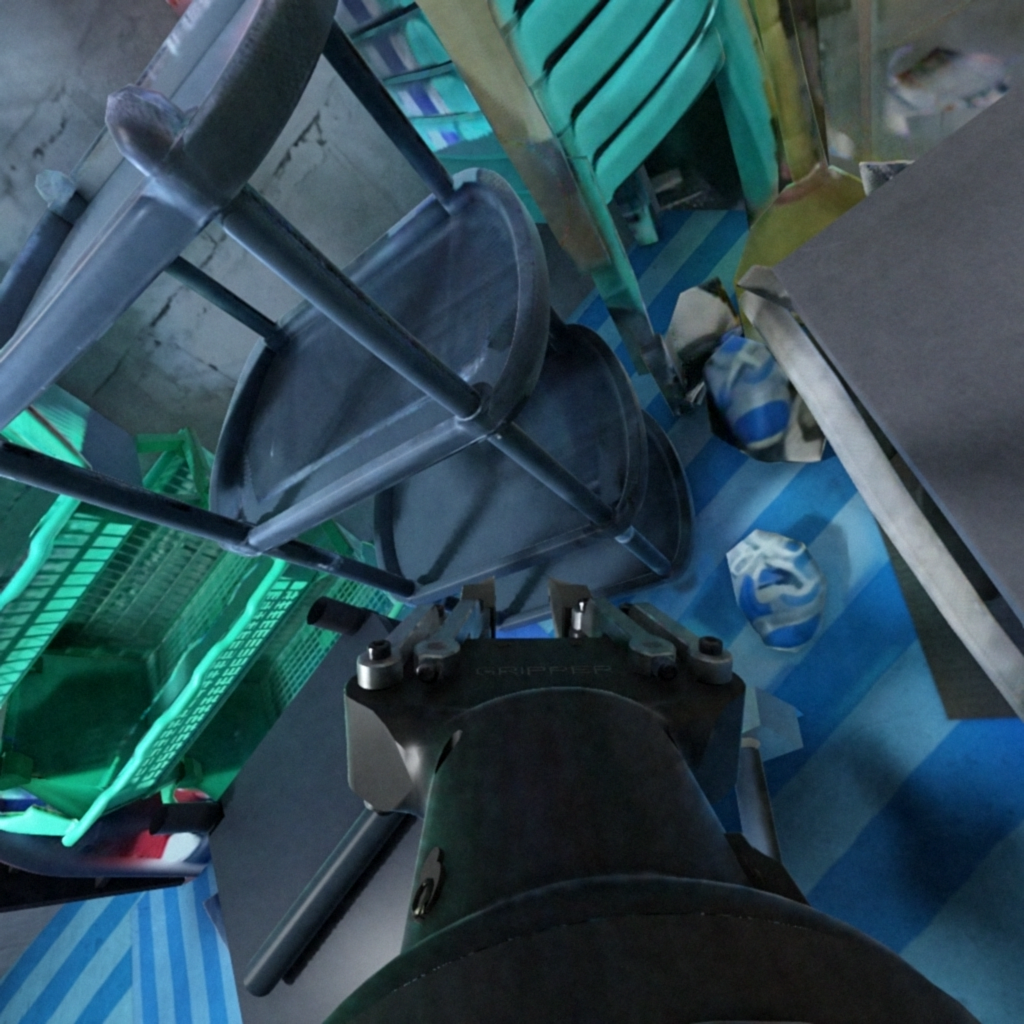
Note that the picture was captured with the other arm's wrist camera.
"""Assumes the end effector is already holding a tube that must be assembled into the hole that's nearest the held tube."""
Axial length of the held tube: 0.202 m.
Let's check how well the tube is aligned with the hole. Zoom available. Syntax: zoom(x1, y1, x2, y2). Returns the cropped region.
zoom(660, 680, 830, 850)
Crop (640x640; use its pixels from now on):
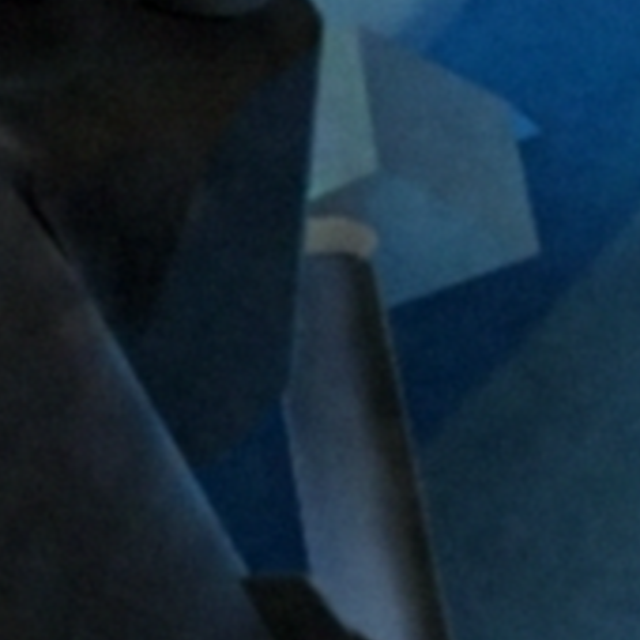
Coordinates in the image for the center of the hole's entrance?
(317, 245)
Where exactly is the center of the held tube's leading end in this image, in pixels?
(318, 274)
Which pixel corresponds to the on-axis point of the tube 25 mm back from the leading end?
(336, 371)
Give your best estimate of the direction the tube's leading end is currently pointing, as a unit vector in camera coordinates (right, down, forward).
[0.15, -0.66, 0.74]
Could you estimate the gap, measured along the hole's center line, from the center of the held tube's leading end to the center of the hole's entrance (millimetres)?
8.2
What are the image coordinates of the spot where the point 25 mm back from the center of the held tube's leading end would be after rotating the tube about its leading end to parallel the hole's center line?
(330, 368)
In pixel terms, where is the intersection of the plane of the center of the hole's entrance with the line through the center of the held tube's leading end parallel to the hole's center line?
(314, 245)
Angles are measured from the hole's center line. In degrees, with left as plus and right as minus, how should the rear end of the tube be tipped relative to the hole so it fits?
+3°
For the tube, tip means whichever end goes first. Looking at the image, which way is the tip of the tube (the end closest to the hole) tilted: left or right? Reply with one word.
left
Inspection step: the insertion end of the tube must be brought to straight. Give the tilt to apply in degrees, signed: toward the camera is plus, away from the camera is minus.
-3°
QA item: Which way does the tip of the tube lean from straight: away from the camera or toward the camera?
The tip leans 3° toward the camera.
